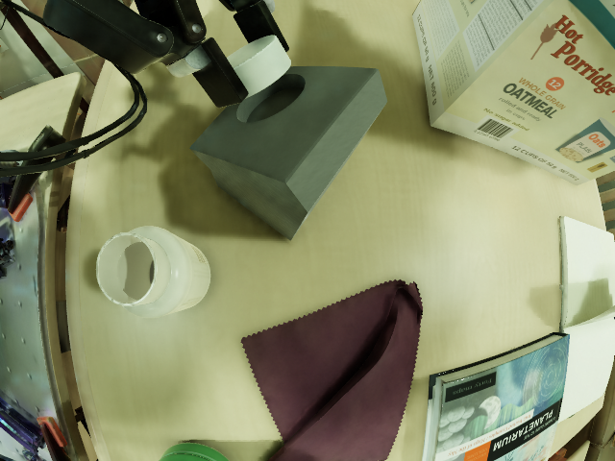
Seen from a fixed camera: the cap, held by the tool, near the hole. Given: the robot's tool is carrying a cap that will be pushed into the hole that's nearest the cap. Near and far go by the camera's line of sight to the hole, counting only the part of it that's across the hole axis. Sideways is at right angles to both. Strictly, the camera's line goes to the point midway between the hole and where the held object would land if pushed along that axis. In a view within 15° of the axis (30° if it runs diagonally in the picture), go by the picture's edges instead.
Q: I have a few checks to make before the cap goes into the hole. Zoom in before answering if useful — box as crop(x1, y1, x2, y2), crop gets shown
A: crop(190, 0, 350, 160)
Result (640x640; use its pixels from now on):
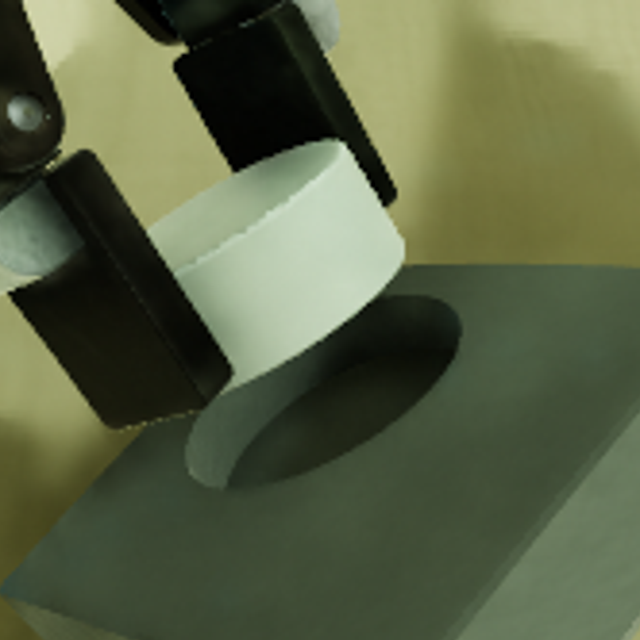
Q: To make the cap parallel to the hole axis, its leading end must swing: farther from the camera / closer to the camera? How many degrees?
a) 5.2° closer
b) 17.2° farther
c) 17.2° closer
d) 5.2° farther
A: d
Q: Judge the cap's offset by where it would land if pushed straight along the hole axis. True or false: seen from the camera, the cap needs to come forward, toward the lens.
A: True
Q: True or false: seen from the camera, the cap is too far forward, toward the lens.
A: False
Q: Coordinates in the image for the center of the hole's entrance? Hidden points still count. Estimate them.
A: [318, 384]
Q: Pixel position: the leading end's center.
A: [270, 316]
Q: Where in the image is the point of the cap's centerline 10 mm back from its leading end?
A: [235, 263]
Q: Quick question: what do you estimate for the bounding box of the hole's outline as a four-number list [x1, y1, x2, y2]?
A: [186, 294, 460, 488]
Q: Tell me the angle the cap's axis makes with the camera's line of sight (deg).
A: 73.4
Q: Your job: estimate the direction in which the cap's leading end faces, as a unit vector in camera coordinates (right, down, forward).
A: [0.42, 0.53, 0.74]
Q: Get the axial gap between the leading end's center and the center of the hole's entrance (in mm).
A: 10.7
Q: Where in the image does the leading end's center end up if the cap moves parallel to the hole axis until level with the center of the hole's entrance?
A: [304, 370]
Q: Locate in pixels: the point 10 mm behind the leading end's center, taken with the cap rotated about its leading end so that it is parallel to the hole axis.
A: [236, 265]
